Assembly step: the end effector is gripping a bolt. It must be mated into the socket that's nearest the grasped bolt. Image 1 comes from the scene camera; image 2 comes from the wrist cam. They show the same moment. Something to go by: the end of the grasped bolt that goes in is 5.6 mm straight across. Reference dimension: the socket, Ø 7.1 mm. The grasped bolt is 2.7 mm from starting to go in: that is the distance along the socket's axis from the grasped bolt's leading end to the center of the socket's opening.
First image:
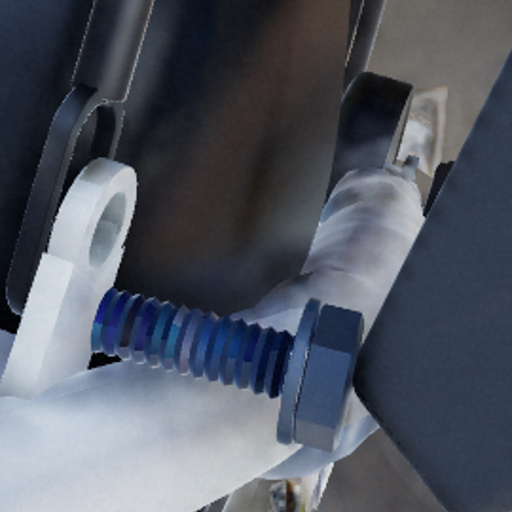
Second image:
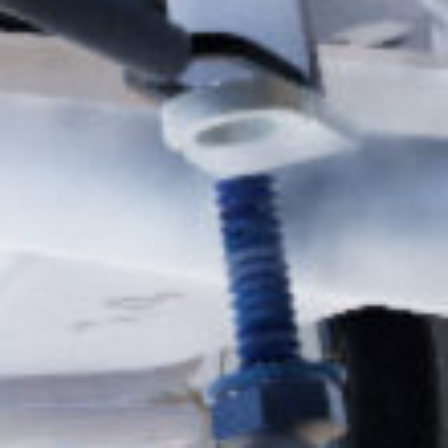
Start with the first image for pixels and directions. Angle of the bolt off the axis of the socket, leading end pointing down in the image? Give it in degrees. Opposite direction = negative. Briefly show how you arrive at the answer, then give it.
Leading end at (104, 319)
20 mm back along its center line: (328, 377)
If it were straight, that would be at (324, 395)
The difference has a component of 18.6 px up in the image
At about 12.56 px/mm, that's 18.6 / 12.56 = 1.5 mm
Its back end leans asin(1.5 / 20) = 4° that way, so its leading end points down in the image
=> 4

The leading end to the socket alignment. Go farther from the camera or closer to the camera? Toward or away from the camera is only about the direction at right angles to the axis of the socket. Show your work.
The first image: leading end at (104, 319), socket at (108, 230)
The second image: leading end at (244, 185), socket at (236, 132)
Let g be the gap along the axis, d the offset away from the first image's camera, and s the offset downward in the first image
s ≈ 7.4 mm
In the first image it looks 2.2 mm out along the axis: 0.95 g + 0.31 d - 0.01 s = 2.2
In the second image it looks 0.0 mm across the axis (right is positive): 1.0 d + 0.1 s = 0.0
Solving: g = 2.6 mm, d = -0.7 mm
=> farther

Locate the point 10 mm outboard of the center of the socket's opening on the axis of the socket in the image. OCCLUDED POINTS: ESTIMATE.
(211, 263)

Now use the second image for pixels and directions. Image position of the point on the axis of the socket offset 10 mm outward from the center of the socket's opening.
(254, 248)

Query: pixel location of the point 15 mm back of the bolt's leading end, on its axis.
(269, 355)

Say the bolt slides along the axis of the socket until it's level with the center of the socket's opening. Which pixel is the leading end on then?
(239, 155)

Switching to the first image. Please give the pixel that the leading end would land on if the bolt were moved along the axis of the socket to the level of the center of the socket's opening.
(75, 309)

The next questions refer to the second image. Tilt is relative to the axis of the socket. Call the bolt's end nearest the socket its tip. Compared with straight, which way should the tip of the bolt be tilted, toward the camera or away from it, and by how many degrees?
Toward the camera, 4°

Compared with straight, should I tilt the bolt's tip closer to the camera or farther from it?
Closer to the camera.
